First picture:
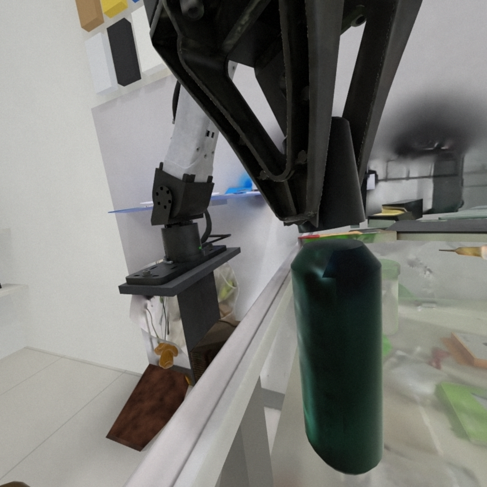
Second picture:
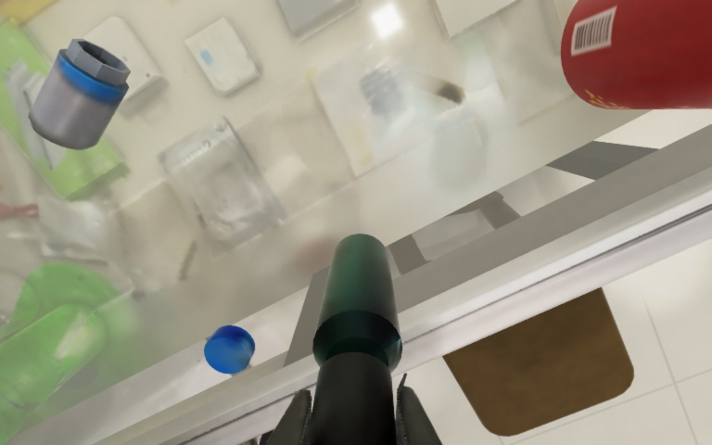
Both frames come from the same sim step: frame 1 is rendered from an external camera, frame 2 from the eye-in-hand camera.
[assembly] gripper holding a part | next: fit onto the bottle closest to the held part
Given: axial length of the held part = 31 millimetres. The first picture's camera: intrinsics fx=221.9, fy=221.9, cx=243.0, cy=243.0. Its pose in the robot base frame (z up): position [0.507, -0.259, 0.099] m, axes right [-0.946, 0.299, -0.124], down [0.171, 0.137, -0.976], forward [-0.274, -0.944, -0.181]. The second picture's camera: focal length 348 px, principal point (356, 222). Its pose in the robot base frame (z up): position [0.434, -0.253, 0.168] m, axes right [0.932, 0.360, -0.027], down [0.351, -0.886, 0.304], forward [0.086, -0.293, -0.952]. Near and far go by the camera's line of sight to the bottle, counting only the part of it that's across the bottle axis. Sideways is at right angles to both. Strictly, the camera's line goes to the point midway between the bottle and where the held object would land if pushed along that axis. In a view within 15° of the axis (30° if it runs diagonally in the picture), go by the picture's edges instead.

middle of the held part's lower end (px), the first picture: (330, 226)
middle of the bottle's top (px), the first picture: (331, 244)
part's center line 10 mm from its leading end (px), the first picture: (325, 197)
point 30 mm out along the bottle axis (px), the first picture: (326, 150)
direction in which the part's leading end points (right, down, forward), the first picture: [0.21, 0.98, 0.07]
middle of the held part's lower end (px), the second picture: (354, 379)
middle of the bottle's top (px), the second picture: (356, 363)
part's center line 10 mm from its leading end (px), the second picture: (353, 411)
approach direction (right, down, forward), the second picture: [0.03, -0.30, 0.95]
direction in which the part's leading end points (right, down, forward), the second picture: [0.03, -0.43, 0.90]
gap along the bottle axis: 0.0058 m
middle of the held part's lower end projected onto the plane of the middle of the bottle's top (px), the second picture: (355, 365)
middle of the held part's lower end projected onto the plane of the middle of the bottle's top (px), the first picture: (331, 243)
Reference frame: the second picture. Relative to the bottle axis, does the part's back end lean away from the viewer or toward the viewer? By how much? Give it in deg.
8° away
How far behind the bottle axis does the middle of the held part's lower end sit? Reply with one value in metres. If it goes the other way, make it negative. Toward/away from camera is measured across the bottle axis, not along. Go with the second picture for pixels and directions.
0.0005
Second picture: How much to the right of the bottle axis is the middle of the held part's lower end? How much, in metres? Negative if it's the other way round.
-0.0005
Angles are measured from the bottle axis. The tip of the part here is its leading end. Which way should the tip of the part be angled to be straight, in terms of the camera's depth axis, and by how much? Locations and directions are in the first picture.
Away from the camera, 4°
